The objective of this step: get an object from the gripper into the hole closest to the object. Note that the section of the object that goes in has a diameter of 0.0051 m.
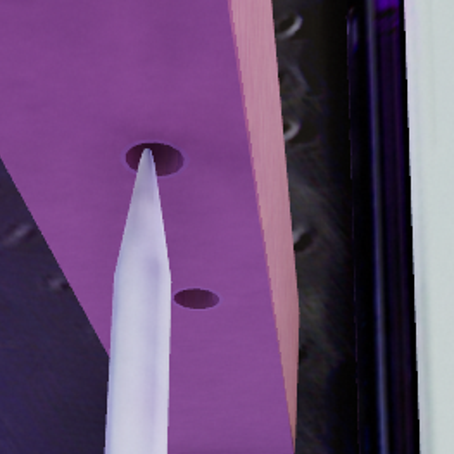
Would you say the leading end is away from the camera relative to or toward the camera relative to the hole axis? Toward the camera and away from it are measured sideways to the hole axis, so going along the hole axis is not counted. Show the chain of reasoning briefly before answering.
Leading end at [147, 151], hole at [154, 159]
Gap along the axis ≈ 1.8 mm
Pushed straight in, it lands at [148, 136]
Its miss has a component of 22.7 px toward the camera
Scale that way ≈ 4.87 px/mm
Offset = 22.7 / 4.87 = 4.7 mm
So: Toward

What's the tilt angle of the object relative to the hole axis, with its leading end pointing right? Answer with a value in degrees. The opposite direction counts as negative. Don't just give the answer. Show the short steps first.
Leading end at [147, 151]
30 mm back along its center line: [139, 367]
If it were straight, that would be at [134, 402]
The difference has a component of 3.3 px right
At about 9.24 px/mm, that's 3.3 / 9.24 = 0.4 mm
Its back end leans asin(0.4 / 30) = 1° that way, so its leading end points left
So: -1

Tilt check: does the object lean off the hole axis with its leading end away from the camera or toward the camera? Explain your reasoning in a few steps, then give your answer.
If it were straight, the object would be seen about 59° from end-on
It's seen about 44° from end-on
Its back end leans 59 - 44 = 15° toward the camera, so its leading end points away from the camera
So: Away

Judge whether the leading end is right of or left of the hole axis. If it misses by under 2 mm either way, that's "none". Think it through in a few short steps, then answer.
Leading end at [147, 151], hole at [154, 159]
Gap along the axis ≈ 1.8 mm
Pushed straight in, it lands at [148, 136]
Its miss has a component of 7.7 px left
Scale that way ≈ 8.51 px/mm
Offset = 7.7 / 8.51 = 0.9 mm
So: none
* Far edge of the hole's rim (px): [153, 176]
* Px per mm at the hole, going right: 8.4
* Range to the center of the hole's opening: 14.2 cm
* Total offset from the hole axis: 4.8 mm
